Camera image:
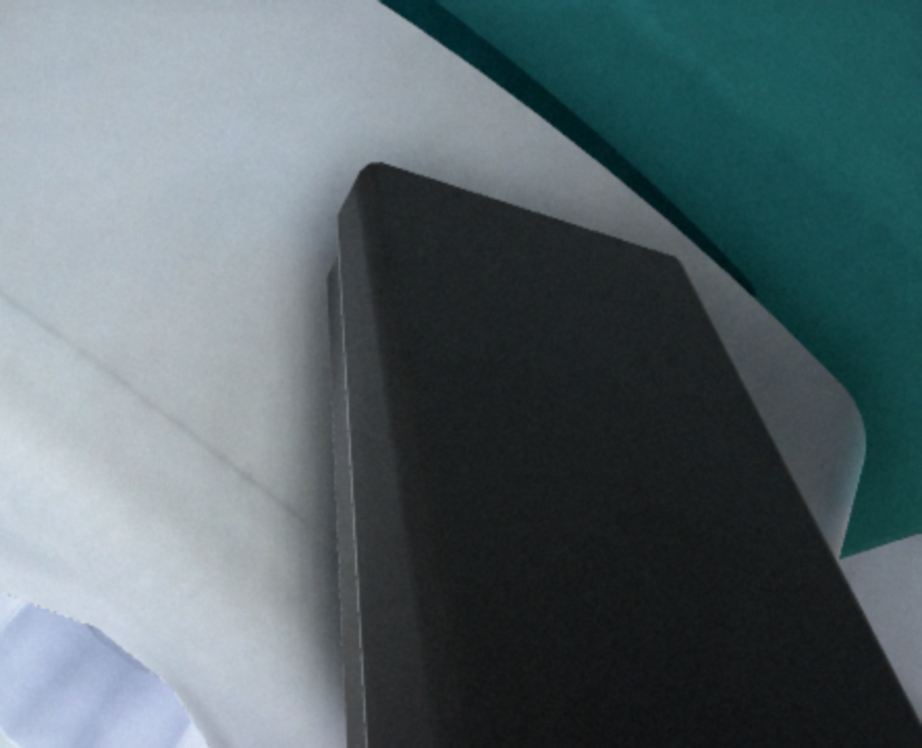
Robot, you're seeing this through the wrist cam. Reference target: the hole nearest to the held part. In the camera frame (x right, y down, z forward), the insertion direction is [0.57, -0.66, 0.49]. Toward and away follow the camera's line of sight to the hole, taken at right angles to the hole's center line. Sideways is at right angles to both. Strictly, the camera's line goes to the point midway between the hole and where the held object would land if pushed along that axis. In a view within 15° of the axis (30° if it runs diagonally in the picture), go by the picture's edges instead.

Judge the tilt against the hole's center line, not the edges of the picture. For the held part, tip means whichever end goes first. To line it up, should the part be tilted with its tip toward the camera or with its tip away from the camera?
Tilt it 4.1° with its tip toward the camera.
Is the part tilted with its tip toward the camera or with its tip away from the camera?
It's tilted 4.1° with its tip away from the camera.
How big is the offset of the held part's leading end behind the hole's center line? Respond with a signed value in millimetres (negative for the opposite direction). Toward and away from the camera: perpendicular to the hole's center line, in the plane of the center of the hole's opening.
-12.4
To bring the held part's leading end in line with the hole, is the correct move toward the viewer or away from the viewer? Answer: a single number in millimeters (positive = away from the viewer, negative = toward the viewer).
12.4
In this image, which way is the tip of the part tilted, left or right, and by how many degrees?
Left, 1.7 degrees
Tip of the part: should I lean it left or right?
Right.
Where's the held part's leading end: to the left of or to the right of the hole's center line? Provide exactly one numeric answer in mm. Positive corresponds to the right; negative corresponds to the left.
6.7
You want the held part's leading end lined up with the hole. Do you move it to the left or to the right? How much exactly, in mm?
6.7 mm left
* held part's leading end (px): [376, 313]
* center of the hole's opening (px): [365, 226]
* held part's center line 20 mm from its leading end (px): [268, 457]
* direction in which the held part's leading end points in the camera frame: [0.52, -0.65, 0.55]
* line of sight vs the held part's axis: 50.0°
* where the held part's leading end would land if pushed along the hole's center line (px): [462, 208]
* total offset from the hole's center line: 14.2 mm
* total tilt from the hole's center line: 4.4°
